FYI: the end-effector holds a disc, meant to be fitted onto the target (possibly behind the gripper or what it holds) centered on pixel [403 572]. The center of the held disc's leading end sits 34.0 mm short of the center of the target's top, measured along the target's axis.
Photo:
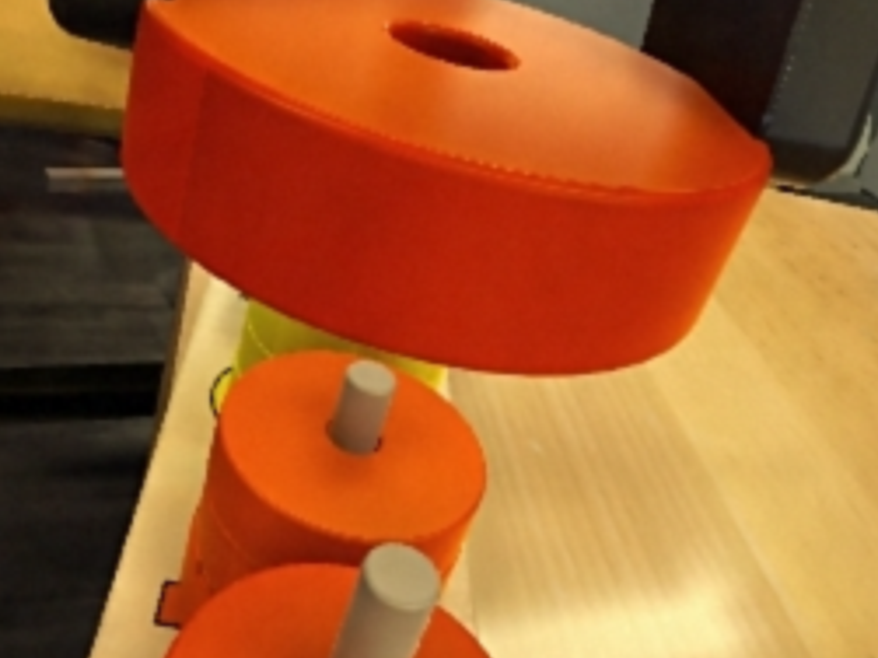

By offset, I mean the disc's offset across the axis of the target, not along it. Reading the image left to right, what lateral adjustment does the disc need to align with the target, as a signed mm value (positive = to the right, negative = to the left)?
+8 mm

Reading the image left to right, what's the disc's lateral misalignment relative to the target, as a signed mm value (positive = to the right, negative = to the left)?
-8 mm

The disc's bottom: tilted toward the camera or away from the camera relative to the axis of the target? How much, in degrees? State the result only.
0°

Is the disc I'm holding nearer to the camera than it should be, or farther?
It's nearer than it should be.

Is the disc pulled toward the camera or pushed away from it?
pulled
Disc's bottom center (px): (413, 199)
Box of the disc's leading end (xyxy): [120, 86, 698, 382]
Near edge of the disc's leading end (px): (336, 343)
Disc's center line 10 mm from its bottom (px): (459, 50)
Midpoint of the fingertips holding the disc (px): (424, 124)
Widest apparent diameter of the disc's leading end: 601 px
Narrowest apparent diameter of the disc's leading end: 251 px
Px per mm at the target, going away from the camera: 9.0
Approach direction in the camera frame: [-0.24, 0.85, 0.46]
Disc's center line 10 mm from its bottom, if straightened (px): (460, 50)
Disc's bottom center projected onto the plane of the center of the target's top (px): (299, 565)
